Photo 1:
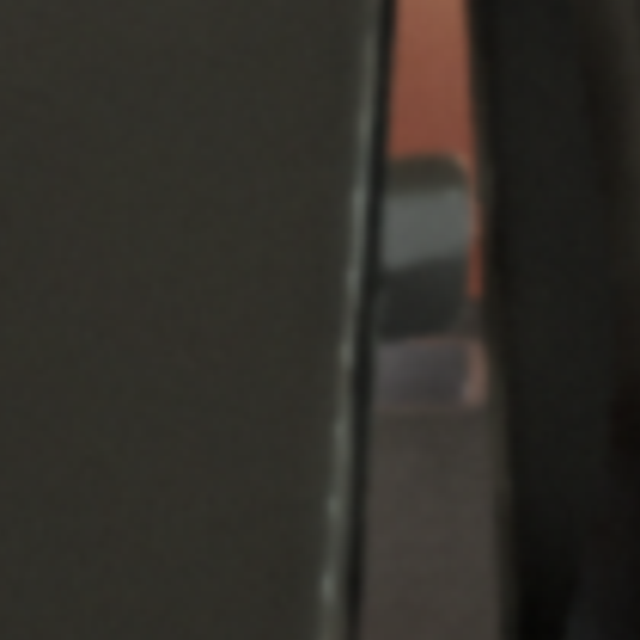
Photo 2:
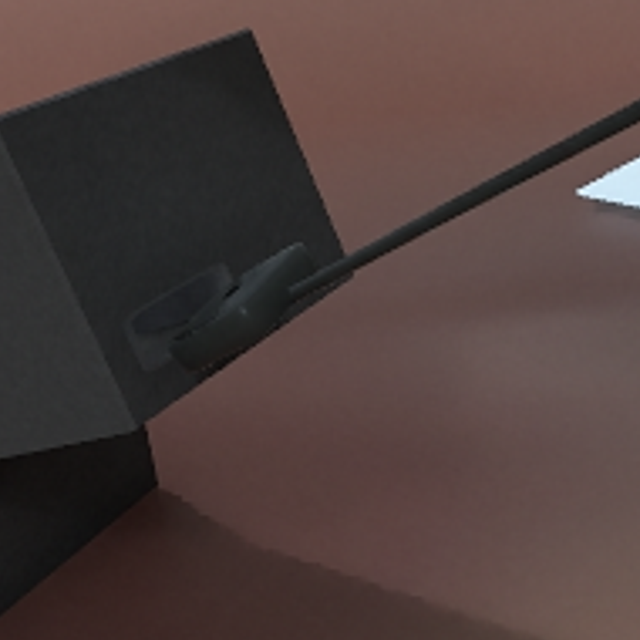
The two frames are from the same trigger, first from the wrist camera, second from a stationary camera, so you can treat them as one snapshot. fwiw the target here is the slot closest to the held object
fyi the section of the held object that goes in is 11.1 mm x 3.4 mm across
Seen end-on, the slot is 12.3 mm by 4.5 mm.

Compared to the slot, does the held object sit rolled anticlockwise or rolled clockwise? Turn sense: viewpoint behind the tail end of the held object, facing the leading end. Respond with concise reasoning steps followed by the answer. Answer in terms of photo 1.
Across its leading end, its midline runs from (251,342) to (460,316)
Matched to the slot, that would run from (251,326) to (461,331)
So it's rolled about 10° anticlockwise
Final answer: Anticlockwise
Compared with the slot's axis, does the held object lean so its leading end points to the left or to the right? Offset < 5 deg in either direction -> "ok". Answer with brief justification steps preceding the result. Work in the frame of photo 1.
Leading end at (357,329)
10 mm back along its center line: (368,192)
If it were straight, that would be at (360,167)
The difference has a component of 8.8 px to the right
At about 20.07 px/mm, that's 8.8 / 20.07 = 0.4 mm
Its tail end leans asin(0.4 / 10) = 2° that way, so its leading end points to the left
Final answer: ok
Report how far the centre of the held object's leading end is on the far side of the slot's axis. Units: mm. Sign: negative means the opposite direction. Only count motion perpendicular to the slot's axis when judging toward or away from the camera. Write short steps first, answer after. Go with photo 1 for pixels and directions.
Photo 1: leading end at (357,329), slot at (349,374)
Photo 2: leading end at (204,330), slot at (186,315)
Let g be the gap along the axis, d the offset away from photo 1's camera, and s the offset to the right in photo 1
s ≈ 0.3 mm
In photo 1 it looks 2.2 mm out along the axis: 0.75 g + 0.66 d = 2.2
In photo 2 it looks 1.6 mm across the axis (down is positive): 0.97 d + 0.24 s = 1.6
Solving: g = 1.5 mm, d = 1.6 mm
Final answer: 1.6
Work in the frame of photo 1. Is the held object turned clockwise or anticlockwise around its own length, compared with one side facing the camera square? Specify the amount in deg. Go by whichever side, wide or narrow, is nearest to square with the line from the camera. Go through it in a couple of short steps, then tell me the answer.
Across its leading end, its midline runs from (251,342) to (460,316)
Square to the camera, that would run from (251,325) to (461,333)
So it's rolled about 11° anticlockwise
Final answer: Anticlockwise, 11 deg
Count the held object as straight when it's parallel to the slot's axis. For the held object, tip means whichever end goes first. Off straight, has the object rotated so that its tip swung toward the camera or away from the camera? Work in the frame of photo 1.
Away from the camera
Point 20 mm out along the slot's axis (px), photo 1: (355,44)
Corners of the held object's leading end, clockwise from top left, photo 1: (248,315), (455,290), (465,342), (254,369)
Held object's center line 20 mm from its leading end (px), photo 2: (362,244)
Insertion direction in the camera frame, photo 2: [-0.78, 0.20, 0.60]
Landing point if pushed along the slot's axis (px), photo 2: (191,333)
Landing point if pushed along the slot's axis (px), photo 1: (356,352)
